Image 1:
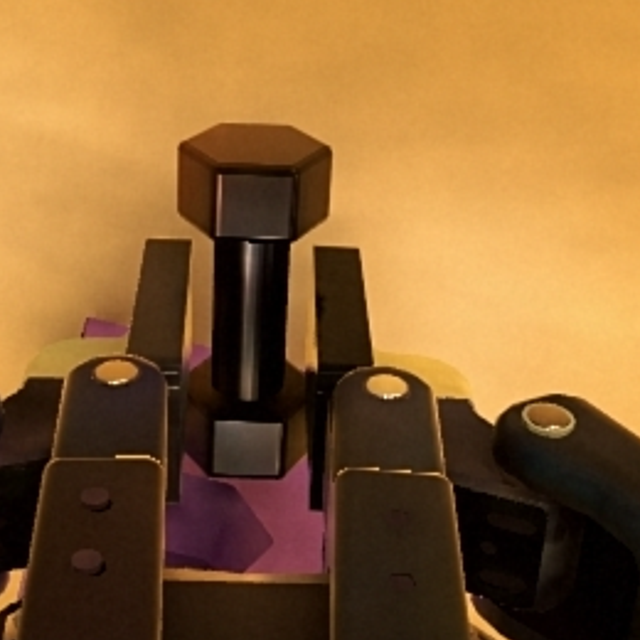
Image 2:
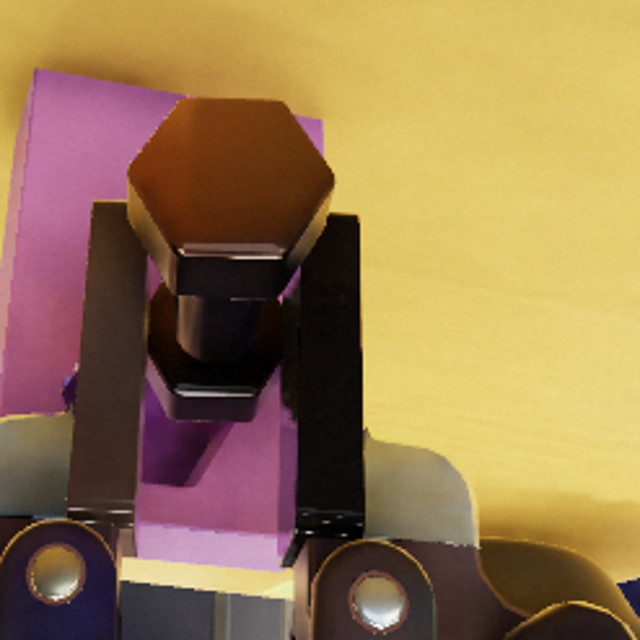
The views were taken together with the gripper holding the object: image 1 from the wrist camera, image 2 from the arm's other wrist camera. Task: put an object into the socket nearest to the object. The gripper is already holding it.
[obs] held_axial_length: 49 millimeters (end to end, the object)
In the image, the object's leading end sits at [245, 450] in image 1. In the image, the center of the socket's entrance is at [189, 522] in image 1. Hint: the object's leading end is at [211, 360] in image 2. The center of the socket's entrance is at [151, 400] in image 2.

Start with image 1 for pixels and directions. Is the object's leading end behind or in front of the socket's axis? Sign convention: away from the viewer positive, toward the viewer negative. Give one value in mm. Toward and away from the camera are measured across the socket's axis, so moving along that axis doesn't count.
2.8
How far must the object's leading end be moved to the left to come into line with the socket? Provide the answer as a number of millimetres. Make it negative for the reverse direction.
4.6
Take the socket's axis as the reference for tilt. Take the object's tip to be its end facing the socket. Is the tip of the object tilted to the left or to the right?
The tip is tilted to the right.
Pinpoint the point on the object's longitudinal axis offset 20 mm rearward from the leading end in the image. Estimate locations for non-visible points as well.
[249, 332]
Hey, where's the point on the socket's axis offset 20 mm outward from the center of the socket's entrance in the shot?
[224, 416]
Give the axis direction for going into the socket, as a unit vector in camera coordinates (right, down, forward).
[-0.28, 0.87, 0.41]
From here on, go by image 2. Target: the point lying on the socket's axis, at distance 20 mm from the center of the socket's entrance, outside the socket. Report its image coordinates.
[188, 354]
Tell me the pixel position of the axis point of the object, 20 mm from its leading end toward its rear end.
[218, 296]
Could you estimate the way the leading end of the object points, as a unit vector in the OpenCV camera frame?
[0.00, 0.49, 0.87]
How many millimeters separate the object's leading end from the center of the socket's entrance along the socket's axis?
13.8 mm
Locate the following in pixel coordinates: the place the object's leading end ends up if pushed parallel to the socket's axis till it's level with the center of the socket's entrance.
[185, 391]
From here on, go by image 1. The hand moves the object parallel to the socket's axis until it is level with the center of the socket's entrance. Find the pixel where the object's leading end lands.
[220, 521]
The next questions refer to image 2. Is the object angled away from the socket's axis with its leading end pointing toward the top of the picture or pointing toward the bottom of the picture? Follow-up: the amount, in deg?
3° down
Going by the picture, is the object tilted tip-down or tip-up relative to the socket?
tip-down
